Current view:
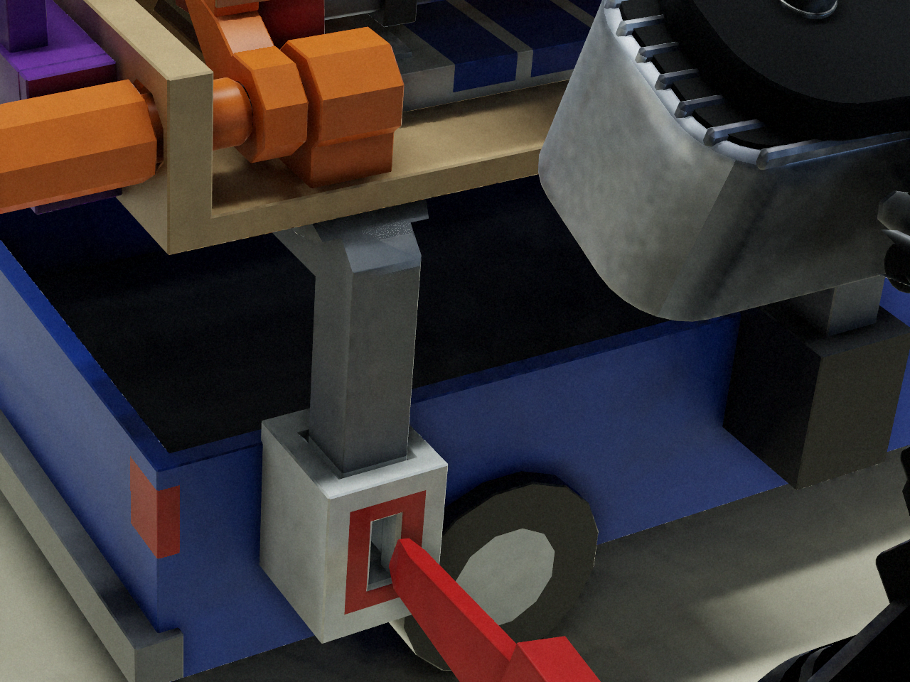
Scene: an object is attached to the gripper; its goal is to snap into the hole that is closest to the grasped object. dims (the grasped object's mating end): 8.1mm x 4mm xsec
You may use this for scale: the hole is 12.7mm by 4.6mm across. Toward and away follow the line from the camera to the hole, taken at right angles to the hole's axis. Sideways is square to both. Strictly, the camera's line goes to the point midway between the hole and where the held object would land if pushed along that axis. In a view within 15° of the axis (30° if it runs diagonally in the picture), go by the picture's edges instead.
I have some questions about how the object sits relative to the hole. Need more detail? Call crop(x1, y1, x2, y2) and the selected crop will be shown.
crop(330, 452, 560, 682)
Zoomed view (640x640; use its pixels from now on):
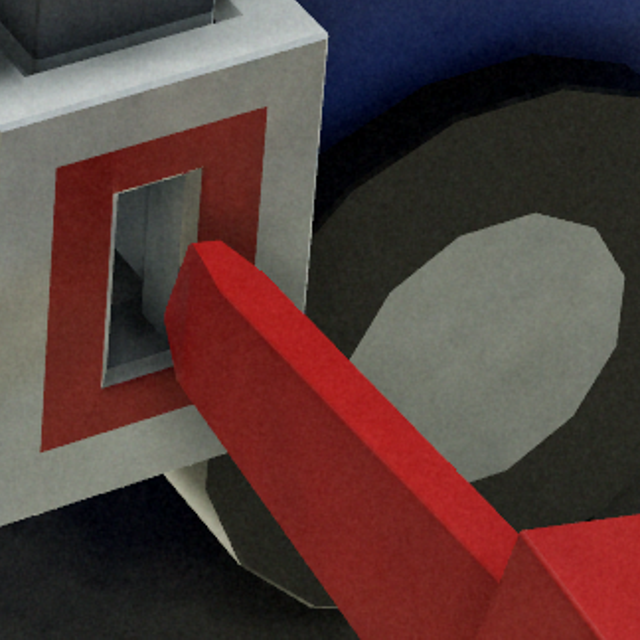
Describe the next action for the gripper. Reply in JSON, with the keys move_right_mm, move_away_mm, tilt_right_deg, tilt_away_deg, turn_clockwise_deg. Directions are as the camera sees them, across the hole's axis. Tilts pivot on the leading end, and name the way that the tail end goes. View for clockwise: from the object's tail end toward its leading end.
{"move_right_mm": -1.6, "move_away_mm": 2.0, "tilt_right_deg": 3, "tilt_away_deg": -3, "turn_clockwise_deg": -12}
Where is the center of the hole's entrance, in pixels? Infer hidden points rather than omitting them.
(152, 278)
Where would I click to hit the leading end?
(189, 278)
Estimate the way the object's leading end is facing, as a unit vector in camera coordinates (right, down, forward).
[-0.48, -0.56, 0.67]
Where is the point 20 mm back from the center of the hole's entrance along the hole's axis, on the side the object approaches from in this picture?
(322, 480)
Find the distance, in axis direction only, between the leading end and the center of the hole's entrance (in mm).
3.8
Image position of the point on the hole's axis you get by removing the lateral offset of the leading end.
(183, 314)
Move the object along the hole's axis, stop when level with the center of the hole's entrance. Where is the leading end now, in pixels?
(158, 242)
